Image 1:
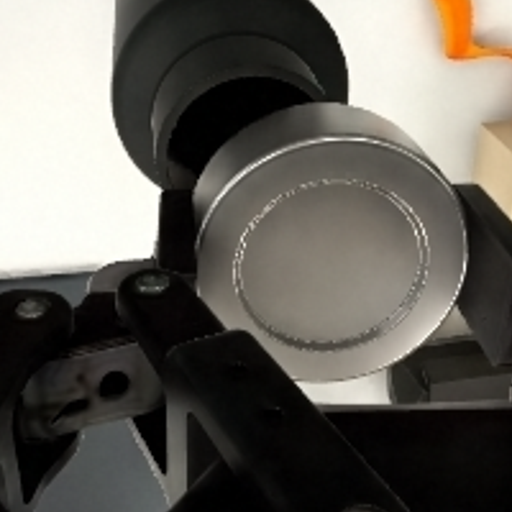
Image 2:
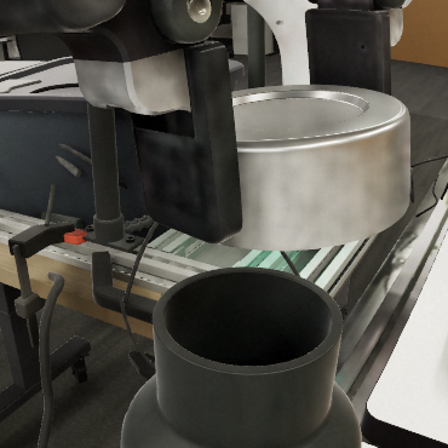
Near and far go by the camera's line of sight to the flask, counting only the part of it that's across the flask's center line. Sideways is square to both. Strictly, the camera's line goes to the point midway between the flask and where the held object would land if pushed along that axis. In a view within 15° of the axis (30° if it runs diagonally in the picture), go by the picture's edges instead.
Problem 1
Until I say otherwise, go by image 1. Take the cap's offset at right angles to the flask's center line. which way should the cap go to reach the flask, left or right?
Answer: left
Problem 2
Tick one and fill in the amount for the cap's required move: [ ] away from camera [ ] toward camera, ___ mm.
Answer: Toward camera, 7.2 mm
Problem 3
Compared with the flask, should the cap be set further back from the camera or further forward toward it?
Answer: Further forward
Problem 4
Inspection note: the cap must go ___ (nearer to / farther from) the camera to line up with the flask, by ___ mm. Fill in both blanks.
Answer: Nearer to, 7.2 mm
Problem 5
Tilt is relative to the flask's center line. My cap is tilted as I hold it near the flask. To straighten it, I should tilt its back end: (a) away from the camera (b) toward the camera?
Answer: a
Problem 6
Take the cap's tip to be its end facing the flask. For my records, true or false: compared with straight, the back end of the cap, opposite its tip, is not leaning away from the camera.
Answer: True
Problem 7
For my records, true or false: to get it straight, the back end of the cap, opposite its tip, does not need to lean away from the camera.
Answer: False
